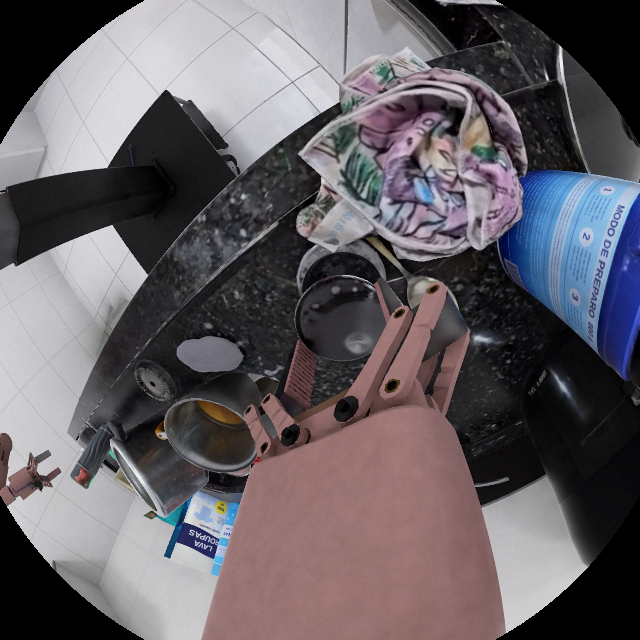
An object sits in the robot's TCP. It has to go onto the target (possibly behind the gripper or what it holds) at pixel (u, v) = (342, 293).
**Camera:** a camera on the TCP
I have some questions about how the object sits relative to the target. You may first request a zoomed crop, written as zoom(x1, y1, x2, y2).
zoom(230, 220, 430, 420)
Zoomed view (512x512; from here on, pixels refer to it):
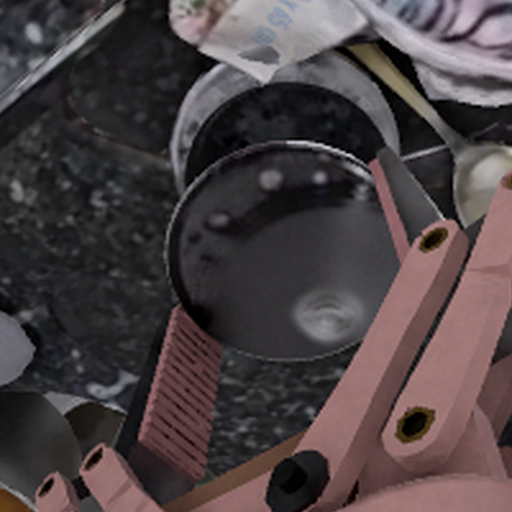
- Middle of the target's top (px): (288, 188)
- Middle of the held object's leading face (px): (288, 257)
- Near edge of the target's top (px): (287, 85)
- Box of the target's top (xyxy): [184, 87, 393, 277]
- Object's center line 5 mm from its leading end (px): (289, 265)
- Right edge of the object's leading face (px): (410, 256)
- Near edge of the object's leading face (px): (288, 139)
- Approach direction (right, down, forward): [0.08, -0.50, 0.86]
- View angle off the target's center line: 24 degrees
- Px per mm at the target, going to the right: 3.1
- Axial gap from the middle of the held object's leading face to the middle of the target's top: 34.4 mm
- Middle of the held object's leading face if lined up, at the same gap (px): (289, 237)
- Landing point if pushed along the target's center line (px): (288, 205)
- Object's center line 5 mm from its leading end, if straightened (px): (288, 266)
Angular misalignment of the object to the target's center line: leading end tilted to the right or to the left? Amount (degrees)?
1 degree left
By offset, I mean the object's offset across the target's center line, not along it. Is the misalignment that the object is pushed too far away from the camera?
Yes
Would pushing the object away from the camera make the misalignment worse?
Yes
